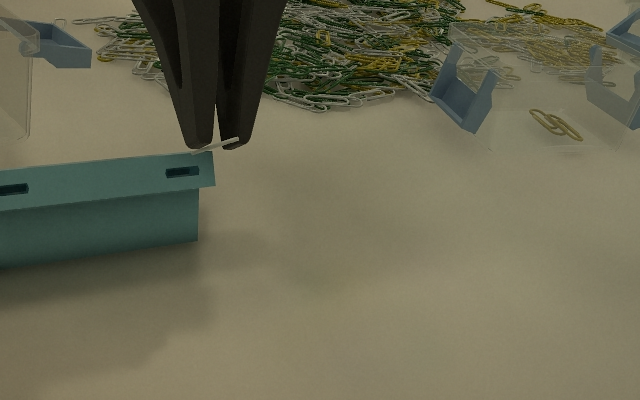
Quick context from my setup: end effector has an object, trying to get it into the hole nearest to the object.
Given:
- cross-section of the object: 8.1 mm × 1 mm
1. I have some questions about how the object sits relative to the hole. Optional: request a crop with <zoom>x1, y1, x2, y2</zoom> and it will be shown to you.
<zoom>130, 80, 260, 210</zoom>
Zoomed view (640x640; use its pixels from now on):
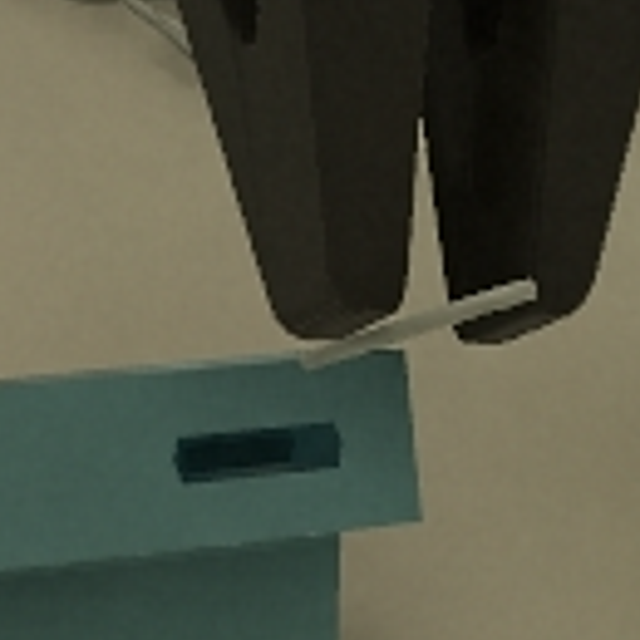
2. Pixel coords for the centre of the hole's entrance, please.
(259,452)
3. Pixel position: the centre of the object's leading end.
(347,348)
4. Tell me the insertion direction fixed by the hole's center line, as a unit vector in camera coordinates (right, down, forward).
[-0.42, -0.06, 0.91]
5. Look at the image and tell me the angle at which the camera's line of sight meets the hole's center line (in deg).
14
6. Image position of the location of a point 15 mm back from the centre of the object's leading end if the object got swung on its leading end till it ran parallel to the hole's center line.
(424,348)
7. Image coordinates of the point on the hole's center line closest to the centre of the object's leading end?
(264,453)
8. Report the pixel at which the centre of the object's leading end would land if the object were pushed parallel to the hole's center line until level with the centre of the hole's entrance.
(341,348)
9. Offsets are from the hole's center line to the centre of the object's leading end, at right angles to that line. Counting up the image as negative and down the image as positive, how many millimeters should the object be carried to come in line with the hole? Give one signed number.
+5.9 mm
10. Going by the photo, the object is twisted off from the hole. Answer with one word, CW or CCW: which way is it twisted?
CCW
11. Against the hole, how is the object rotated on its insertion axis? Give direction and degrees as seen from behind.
Anticlockwise 12°
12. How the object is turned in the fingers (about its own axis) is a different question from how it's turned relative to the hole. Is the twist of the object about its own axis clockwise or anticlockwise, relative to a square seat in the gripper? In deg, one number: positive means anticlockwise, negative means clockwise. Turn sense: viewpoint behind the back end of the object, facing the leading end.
18
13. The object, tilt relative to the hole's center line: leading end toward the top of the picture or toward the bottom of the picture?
Down
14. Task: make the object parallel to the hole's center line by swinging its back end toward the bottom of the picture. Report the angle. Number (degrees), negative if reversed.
5
